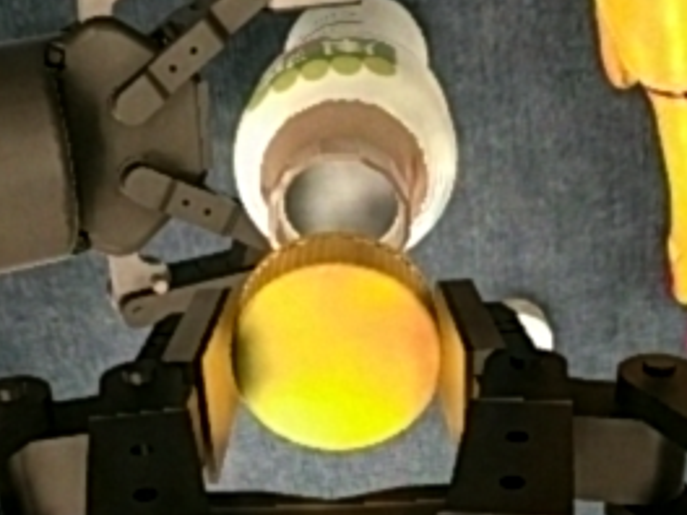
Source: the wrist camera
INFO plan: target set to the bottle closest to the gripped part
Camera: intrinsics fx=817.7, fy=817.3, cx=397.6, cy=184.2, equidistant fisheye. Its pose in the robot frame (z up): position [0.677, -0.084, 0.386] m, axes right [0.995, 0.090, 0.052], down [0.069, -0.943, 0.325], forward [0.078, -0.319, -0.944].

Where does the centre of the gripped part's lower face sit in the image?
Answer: (336, 323)

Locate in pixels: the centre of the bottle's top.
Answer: (339, 222)

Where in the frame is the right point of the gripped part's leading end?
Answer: (435, 326)

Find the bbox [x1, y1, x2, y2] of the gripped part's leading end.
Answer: [238, 230, 435, 407]

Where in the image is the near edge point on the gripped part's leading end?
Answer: (340, 230)

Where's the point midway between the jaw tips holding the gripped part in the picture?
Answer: (336, 342)

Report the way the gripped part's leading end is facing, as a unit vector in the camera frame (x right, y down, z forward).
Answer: [-0.06, -0.27, 0.96]

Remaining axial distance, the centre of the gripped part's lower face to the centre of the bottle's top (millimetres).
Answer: 32.0 mm

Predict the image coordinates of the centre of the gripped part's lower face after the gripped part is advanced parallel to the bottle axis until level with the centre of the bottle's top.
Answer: (339, 257)

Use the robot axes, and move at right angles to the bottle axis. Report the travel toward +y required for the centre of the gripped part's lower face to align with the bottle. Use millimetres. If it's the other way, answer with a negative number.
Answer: 8.7

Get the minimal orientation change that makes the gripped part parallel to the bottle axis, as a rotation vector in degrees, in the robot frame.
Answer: [3, 0, 0]

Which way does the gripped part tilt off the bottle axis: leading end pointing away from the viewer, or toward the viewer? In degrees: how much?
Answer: 3° away

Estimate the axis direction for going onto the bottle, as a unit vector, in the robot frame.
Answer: [0.00, 0.00, -1.00]

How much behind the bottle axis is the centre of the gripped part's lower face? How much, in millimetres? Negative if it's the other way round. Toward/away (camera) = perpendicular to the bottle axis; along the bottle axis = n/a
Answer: 8.7

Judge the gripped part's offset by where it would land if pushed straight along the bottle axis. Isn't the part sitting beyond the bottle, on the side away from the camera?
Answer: Yes

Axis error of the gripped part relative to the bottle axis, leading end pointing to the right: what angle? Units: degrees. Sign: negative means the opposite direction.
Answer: 0

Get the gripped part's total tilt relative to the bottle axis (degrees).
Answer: 3
